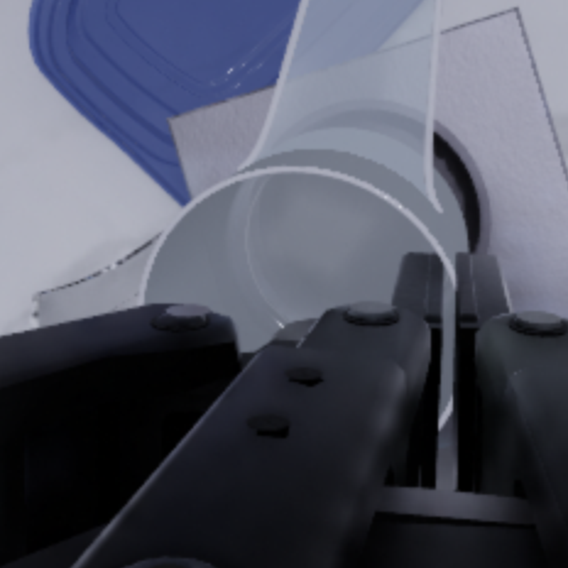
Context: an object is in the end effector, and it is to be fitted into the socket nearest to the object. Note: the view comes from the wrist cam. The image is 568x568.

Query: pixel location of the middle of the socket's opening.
[367, 220]
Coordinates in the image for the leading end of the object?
[346, 244]
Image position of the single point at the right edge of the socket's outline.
[480, 223]
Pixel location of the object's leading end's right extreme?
[466, 248]
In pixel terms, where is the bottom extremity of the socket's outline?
[366, 330]
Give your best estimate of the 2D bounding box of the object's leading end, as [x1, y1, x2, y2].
[231, 127, 466, 357]
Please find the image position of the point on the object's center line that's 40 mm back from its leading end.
[307, 315]
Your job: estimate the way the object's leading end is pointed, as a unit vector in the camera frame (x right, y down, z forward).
[0.19, -0.16, 0.97]
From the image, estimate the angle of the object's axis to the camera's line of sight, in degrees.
17°
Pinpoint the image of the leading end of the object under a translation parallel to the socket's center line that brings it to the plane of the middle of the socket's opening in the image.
[361, 228]
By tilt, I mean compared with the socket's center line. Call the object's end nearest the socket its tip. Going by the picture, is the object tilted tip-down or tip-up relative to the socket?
tip-up
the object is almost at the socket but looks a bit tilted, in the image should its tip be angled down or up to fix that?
its tip should be angled down.
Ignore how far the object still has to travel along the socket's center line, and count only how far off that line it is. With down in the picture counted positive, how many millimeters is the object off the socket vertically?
1.6 mm
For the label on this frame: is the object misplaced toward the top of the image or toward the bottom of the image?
Bottom
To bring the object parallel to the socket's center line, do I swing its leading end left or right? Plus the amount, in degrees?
0°
